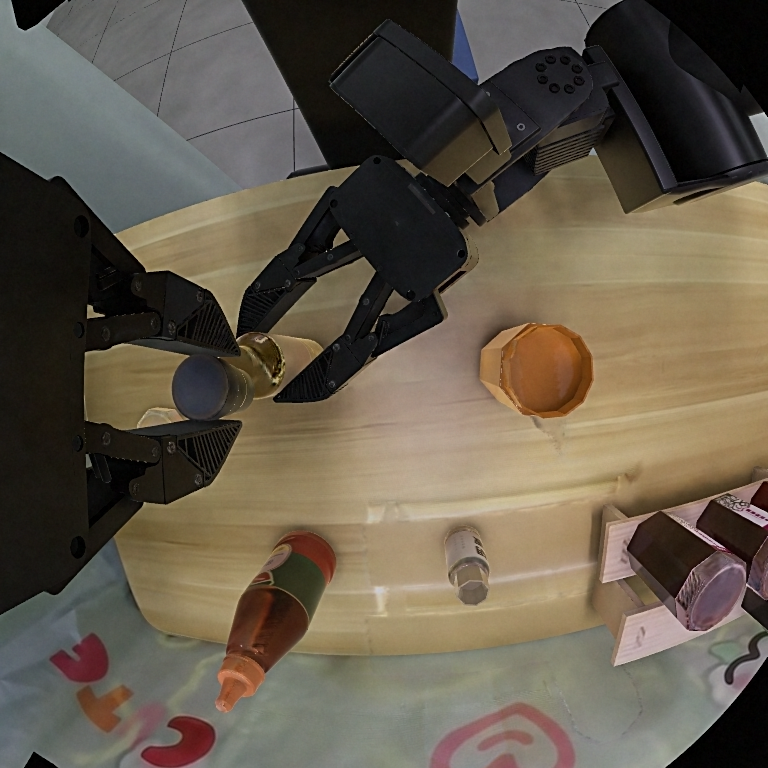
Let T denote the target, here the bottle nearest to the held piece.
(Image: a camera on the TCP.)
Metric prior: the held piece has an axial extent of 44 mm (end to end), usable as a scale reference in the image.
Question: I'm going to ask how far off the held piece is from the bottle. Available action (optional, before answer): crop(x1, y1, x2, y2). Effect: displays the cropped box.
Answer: crop(150, 290, 310, 450)
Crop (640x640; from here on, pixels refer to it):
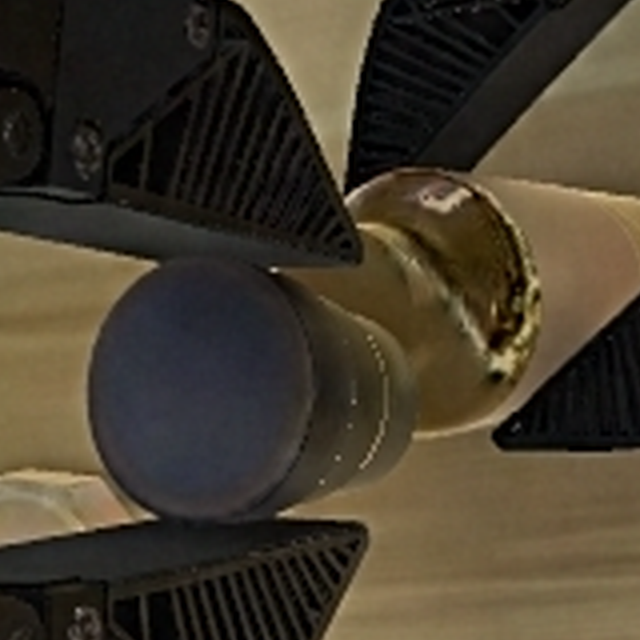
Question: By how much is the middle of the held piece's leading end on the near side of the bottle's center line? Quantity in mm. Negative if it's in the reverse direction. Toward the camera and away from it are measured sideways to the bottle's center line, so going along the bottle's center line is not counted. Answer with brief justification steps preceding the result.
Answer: Leading end at [337, 403], bottle at [338, 308]
Gap along the axis ≈ 5.0 mm
Pushed straight on, it lands at [352, 400]
Its miss has a component of 2.2 px to the near side
Scale that way ≈ 5.8 px/mm
Offset = 2.2 / 5.8 = 0.4 mm
Answer: 0.4
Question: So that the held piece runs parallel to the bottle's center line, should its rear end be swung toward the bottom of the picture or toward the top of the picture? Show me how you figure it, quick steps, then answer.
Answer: Leading end at [337, 403]
30 mm back along its center line: [247, 397]
If it were straight, that would be at [235, 424]
The difference has a component of 25.4 px toward the top of the picture
At about 7.76 px/mm, that's 25.4 / 7.76 = 3.3 mm
Its rear end leans asin(3.3 / 30) = 6° that way, so its leading end points toward the bottom of the picture
Answer: Down
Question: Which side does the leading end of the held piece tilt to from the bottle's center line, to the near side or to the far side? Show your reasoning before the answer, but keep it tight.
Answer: If it were straight, the held piece would be seen about 28° from end-on
It's seen about 24° from end-on
Its rear end leans 28 - 24 = 4° to the near side, so its leading end points to the far side
Answer: Far side
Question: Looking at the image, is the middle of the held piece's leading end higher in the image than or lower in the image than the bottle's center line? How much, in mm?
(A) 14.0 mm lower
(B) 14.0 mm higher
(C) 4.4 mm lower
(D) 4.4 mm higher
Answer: A
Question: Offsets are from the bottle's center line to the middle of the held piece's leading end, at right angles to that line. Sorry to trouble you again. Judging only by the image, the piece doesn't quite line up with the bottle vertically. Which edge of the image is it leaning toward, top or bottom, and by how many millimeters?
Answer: Bottom, 14.0 mm
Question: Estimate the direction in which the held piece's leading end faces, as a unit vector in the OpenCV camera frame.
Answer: [0.02, 0.05, 1.00]
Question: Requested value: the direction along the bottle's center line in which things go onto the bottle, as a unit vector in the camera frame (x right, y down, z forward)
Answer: [0.09, -0.07, 0.99]
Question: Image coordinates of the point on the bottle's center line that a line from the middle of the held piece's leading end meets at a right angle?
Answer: [323, 309]
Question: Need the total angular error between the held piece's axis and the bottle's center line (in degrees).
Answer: 8
